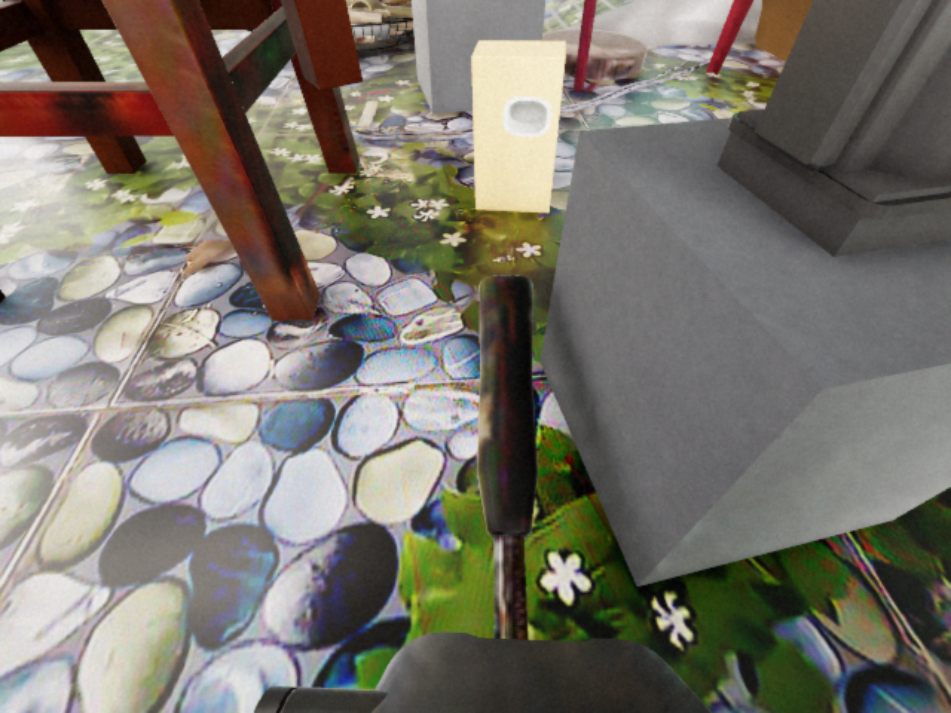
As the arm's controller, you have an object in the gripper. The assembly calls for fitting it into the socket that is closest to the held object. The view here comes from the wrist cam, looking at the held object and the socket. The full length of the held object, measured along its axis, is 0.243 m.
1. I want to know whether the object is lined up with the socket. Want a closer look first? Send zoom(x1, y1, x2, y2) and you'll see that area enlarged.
zoom(210, 0, 740, 530)
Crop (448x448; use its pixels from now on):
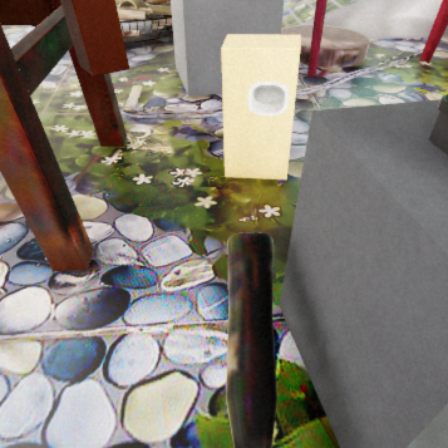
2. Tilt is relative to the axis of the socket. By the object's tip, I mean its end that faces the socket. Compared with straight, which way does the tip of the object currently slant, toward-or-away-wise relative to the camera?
Toward the camera
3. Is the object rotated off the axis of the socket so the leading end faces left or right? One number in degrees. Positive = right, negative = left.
-6
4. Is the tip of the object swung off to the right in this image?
No.
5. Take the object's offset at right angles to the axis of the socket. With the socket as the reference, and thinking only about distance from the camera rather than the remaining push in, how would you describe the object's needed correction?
Closer to the camera
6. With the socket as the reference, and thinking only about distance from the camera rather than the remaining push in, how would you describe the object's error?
Further from the camera than the target
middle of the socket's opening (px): x=268, y=99
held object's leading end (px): x=250, y=241
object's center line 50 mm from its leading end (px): x=250, y=310
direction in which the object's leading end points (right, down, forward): [0.03, -0.87, 0.49]
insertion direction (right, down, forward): [0.13, -0.73, 0.67]
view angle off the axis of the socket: 20°
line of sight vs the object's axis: 52°
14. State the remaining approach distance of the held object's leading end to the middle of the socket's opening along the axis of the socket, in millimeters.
Hard to tell from this far: probably 164 to 207 mm. A closer look would settle it.
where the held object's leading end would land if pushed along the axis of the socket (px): x=267, y=114
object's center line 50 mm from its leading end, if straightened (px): x=242, y=298
